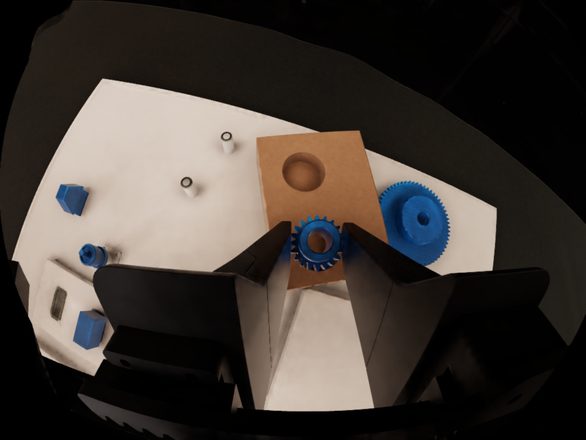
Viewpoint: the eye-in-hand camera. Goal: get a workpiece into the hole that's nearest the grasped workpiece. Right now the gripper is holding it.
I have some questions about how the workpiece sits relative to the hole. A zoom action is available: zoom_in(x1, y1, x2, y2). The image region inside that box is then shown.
zoom_in(240, 170, 360, 290)
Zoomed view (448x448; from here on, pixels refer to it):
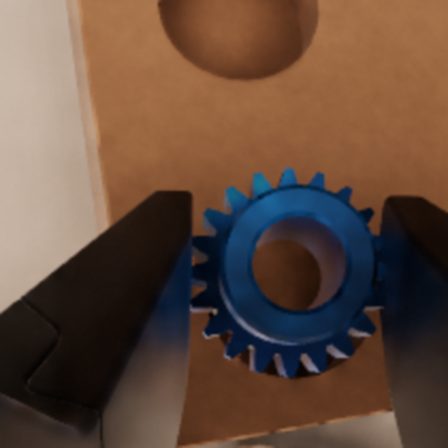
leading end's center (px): (282, 278)
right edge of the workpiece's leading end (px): (376, 279)
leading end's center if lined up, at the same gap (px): (333, 257)
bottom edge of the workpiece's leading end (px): (282, 375)
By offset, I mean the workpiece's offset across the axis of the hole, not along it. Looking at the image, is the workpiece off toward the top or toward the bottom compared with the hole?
It's off toward the bottom of the image.
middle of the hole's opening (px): (292, 290)
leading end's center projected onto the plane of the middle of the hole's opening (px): (249, 308)
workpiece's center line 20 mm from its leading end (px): (298, 263)
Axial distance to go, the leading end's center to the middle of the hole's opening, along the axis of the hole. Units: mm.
Hard to tell when looking along the axis: probably 17 to 33 mm. A side view would help.
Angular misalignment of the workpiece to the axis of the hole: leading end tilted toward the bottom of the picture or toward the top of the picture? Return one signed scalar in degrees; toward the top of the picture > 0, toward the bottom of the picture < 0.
6
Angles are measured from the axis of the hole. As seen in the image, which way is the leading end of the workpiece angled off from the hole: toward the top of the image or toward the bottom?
top
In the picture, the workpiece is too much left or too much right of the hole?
Too much left
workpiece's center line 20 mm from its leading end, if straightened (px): (321, 243)
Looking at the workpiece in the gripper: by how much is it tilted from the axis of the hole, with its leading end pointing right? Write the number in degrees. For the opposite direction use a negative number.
6
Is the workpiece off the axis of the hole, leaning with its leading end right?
yes
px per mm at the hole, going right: 7.1
